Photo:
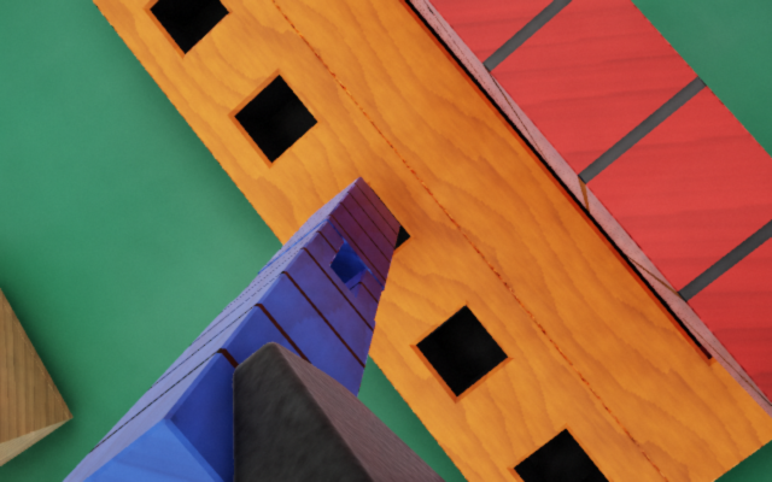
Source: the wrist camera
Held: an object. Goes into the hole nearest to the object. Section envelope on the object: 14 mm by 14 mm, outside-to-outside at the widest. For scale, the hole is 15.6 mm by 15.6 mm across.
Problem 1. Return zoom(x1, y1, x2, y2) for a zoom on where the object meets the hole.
zoom(180, 130, 450, 400)
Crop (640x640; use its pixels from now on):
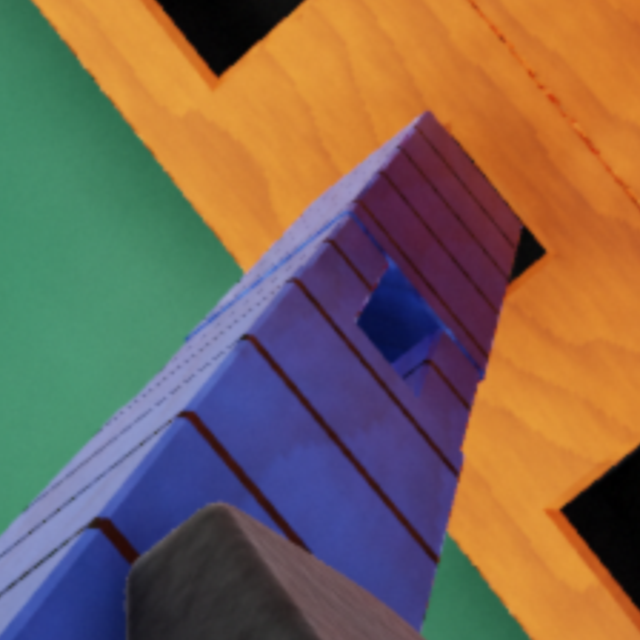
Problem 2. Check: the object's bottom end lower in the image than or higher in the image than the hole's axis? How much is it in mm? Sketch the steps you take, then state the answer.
Leading end at (418, 213), hole at (439, 242)
Gap along the axis ≈ 16.1 mm
Pushed straight in, it lands at (460, 215)
Its miss has a component of 26.4 px toward the top of the picture
Scale that way ≈ 9.96 px/mm
Offset = 26.4 / 9.96 = 2.7 mm
Answer: higher, 2.7 mm
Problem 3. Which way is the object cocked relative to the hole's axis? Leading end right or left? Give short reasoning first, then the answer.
Leading end at (418, 213)
50 mm back along its center line: (353, 325)
If it were straight, that would be at (228, 206)
The difference has a component of 118.6 px right
At about 13.77 px/mm, that's 118.6 / 13.77 = 8.6 mm
Its tail end leans asin(8.6 / 50) = 10° that way, so its leading end points left
Answer: left
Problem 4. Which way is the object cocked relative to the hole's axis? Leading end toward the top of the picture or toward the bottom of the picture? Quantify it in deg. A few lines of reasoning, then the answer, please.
Leading end at (418, 213)
50 mm back along its center line: (353, 325)
If it were straight, that would be at (228, 206)
The difference has a component of 119.4 px toward the bottom of the picture
At about 14.47 px/mm, that's 119.4 / 14.47 = 8.3 mm
Its tail end leans asin(8.3 / 50) = 10° that way, so its leading end points toward the top of the picture
Answer: up, 10°
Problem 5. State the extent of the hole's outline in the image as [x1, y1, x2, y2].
[329, 127, 552, 356]
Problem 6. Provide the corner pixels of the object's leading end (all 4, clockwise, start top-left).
(312, 201), (428, 108), (524, 226), (407, 317)
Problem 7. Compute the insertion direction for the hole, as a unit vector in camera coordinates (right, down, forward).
[0.23, -0.01, 0.97]
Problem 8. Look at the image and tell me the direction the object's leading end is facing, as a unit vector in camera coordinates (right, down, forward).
[0.06, -0.18, 0.98]
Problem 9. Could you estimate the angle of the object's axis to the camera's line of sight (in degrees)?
10°
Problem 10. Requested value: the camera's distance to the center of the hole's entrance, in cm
20.8 cm
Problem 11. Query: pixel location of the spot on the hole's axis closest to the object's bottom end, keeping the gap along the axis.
(395, 242)
